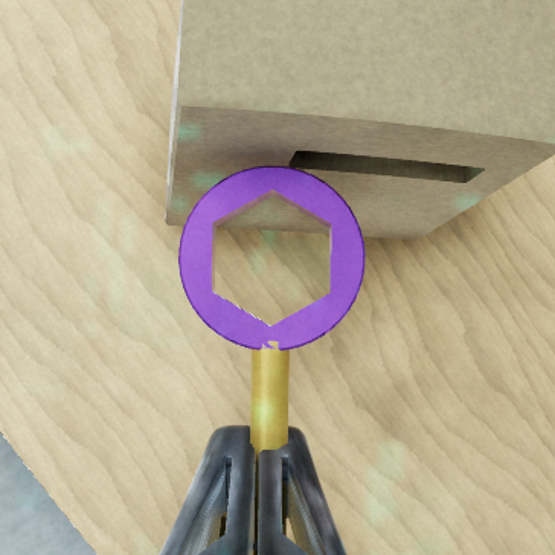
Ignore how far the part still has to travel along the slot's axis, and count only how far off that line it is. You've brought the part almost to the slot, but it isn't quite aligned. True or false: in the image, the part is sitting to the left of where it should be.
True

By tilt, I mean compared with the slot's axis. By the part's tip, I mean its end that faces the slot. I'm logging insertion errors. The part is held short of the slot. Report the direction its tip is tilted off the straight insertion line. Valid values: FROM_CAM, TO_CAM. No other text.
TO_CAM

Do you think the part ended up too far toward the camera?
Yes

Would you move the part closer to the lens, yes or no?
No
